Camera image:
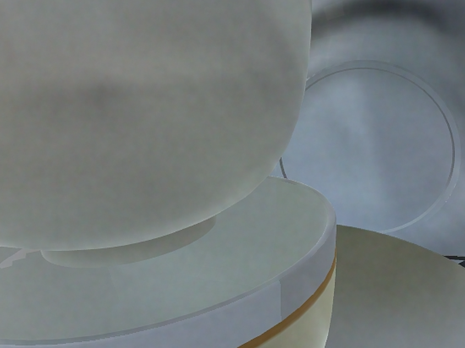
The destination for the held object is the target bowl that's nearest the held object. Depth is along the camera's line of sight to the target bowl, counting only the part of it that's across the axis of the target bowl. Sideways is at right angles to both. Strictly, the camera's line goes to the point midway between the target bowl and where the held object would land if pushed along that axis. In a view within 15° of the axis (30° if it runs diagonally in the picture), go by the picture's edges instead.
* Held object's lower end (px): (134, 228)
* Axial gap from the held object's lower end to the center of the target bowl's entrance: 2.2 mm

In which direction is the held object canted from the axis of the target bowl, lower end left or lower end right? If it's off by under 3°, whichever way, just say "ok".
ok

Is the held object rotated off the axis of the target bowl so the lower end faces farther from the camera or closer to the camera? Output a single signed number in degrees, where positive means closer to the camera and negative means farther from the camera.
+1

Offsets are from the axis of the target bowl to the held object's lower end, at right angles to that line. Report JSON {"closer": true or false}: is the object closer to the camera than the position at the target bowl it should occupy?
{"closer": true}

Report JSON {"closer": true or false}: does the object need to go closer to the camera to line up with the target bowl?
{"closer": false}
